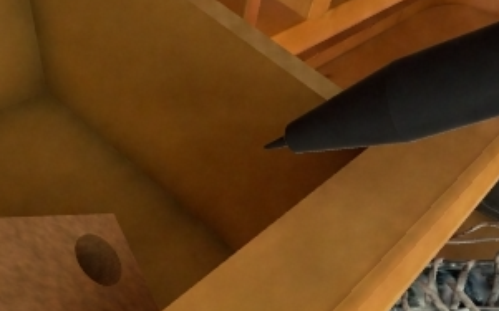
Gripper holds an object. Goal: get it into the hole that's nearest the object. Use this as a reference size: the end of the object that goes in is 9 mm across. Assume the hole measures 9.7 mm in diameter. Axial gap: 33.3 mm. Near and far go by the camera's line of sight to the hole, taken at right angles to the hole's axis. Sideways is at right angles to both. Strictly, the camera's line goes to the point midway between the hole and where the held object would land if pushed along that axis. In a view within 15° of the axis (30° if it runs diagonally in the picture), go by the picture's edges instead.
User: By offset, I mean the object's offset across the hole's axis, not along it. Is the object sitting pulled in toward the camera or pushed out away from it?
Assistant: Pushed out away from the camera, 3.4 mm.
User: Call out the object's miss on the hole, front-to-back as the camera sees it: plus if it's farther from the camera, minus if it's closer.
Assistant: +3.4 mm
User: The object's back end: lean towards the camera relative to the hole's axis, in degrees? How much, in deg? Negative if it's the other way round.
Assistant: +20
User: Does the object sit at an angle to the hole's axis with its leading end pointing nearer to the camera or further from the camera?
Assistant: further
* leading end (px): (264, 148)
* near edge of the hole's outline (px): (82, 270)
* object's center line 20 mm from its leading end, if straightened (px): (400, 62)
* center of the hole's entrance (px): (99, 259)
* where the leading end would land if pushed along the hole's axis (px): (106, 247)
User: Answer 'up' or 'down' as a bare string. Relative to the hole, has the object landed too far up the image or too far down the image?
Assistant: up
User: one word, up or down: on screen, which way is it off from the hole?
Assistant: up
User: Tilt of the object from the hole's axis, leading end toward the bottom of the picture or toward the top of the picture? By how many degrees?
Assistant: 10° up
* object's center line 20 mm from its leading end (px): (400, 100)
